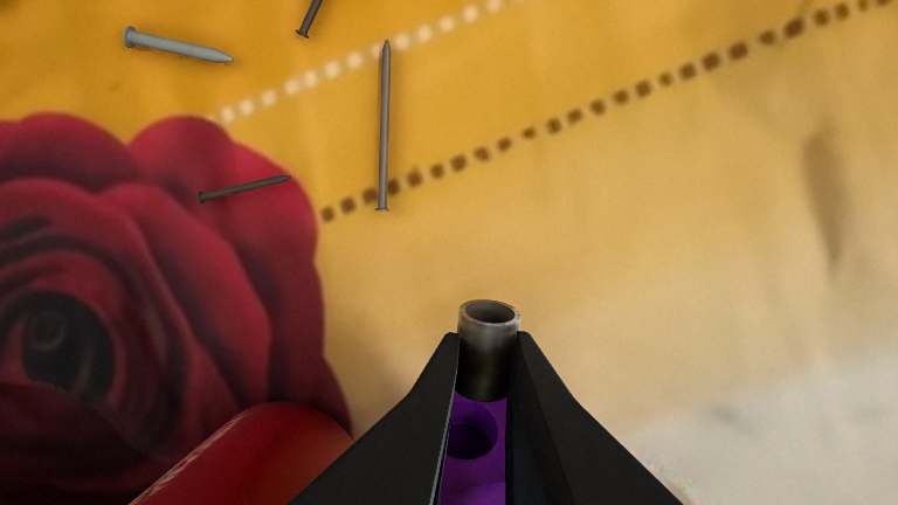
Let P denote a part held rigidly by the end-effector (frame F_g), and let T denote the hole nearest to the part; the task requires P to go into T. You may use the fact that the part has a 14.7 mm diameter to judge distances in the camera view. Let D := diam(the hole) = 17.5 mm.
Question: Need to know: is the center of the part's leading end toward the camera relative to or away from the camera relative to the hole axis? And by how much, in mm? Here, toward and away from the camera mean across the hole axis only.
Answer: away, 2.4 mm

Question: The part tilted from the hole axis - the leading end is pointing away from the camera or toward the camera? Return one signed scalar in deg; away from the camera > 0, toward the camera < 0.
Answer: -20

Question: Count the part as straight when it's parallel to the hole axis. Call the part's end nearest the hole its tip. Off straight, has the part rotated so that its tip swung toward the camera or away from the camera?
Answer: Toward the camera

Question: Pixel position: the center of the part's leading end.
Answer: [481, 385]

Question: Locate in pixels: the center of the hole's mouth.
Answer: [464, 429]

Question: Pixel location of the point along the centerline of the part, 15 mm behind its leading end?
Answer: [487, 330]

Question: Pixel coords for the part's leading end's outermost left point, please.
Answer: [452, 381]

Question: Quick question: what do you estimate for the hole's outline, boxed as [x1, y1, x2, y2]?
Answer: [431, 401, 498, 459]

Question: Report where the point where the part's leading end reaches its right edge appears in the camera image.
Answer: [511, 389]

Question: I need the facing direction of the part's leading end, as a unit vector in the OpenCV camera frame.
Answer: [-0.08, 0.94, 0.32]

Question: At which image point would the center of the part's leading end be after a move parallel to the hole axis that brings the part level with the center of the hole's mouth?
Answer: [475, 422]
